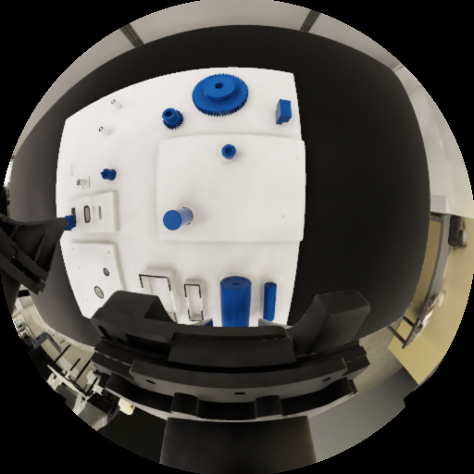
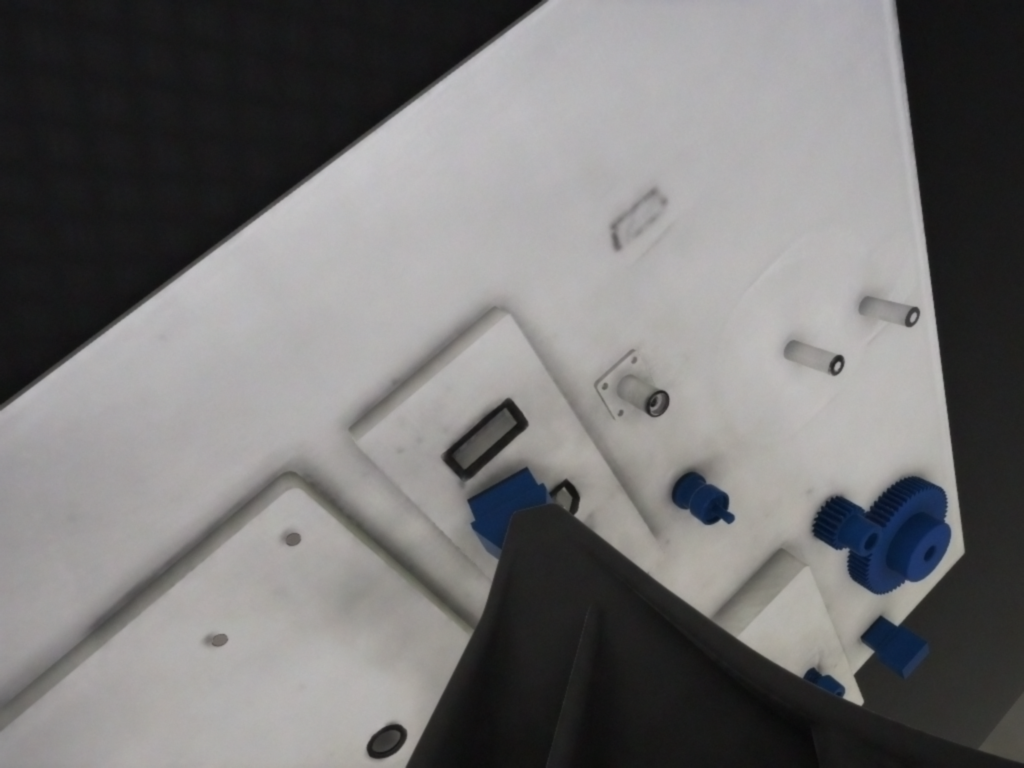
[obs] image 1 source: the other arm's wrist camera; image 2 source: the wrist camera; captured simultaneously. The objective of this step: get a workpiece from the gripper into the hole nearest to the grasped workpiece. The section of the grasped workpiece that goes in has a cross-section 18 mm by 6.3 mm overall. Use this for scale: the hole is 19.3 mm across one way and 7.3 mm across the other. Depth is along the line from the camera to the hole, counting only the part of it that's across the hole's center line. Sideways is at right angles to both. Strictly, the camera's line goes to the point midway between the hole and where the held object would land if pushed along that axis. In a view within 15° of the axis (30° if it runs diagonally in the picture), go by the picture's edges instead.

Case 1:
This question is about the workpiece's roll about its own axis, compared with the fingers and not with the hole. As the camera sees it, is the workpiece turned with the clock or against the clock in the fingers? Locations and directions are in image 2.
with
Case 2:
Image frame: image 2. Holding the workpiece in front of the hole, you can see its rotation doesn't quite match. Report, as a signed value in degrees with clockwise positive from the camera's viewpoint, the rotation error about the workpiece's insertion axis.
+8.1 degrees
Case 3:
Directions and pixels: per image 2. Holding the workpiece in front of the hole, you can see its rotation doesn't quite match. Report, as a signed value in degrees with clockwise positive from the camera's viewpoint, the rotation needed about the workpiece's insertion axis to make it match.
-8.1 degrees
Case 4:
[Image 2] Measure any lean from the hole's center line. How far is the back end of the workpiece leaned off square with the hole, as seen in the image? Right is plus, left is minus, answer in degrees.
-10.4°
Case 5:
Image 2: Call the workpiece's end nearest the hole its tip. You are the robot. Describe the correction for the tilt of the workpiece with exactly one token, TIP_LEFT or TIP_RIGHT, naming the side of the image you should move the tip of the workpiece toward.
TIP_LEFT
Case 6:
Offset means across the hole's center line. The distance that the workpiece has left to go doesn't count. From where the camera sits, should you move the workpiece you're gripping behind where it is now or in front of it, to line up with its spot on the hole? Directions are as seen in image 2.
In front
